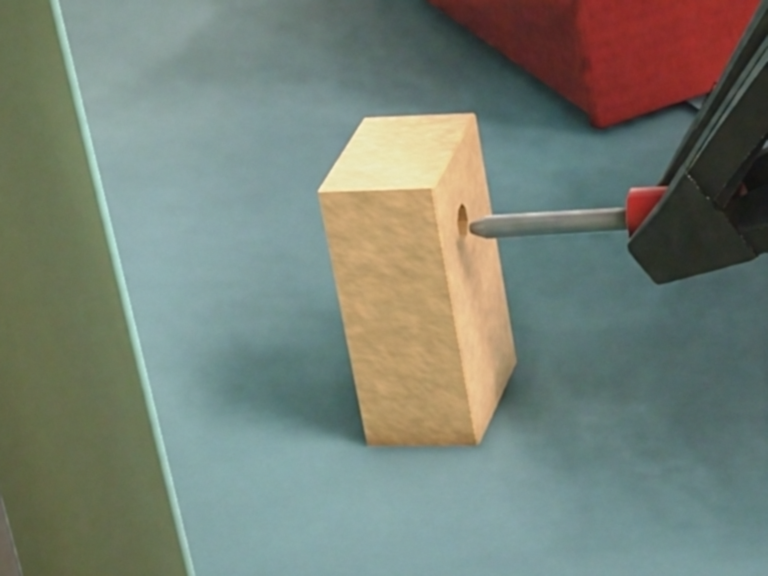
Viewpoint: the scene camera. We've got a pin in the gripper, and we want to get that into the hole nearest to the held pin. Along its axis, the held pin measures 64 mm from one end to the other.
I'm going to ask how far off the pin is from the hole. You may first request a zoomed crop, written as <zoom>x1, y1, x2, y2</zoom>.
<zoom>390, 110, 630, 350</zoom>
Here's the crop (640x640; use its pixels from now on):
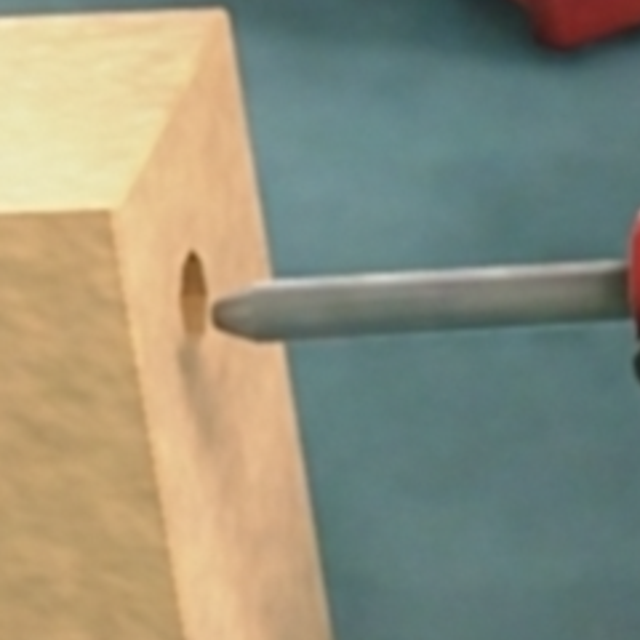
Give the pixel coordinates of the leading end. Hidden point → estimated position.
(212, 315)
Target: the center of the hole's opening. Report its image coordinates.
(193, 299)
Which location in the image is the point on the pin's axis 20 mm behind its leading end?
(438, 303)
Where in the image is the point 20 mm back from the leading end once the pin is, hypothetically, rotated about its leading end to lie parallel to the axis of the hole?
(435, 309)
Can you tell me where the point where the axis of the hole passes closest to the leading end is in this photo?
(239, 298)
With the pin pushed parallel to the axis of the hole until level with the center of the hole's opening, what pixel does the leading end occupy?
(166, 317)
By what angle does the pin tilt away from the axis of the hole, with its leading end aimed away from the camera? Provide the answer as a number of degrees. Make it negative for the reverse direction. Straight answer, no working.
-3
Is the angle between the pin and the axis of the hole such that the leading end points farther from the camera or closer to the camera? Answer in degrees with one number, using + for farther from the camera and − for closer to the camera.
-3
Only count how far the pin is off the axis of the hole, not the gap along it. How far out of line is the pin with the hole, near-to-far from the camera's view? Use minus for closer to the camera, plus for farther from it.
-8.4 mm
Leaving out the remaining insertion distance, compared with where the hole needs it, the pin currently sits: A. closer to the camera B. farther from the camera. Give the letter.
A
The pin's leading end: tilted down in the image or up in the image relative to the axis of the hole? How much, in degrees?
1° down
